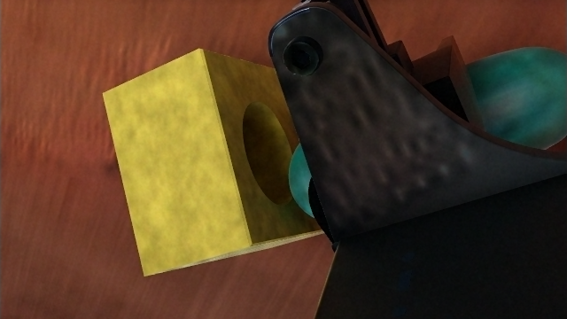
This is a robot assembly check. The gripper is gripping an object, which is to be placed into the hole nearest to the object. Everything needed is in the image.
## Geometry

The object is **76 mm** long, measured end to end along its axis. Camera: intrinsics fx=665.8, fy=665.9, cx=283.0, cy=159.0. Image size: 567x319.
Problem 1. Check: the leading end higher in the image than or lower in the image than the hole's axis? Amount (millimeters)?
lower, 12 mm
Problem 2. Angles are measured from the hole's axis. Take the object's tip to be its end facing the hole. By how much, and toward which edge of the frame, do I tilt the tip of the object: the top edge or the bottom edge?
3.6° toward the top edge
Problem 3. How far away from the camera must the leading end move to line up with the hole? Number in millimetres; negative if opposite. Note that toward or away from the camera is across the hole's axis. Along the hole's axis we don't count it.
-3
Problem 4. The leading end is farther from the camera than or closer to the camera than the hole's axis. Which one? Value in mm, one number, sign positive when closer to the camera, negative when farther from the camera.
-3
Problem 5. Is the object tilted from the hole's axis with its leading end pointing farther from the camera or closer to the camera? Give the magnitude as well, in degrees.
closer, 13.6°
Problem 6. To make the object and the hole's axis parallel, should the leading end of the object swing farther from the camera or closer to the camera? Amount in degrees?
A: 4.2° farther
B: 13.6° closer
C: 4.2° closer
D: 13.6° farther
D
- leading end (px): x=292, y=193
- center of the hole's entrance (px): x=270, y=152
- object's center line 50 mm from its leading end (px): x=477, y=119
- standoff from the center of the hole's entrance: 1 mm
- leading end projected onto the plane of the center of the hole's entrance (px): x=290, y=193
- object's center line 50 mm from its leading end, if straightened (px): x=479, y=133
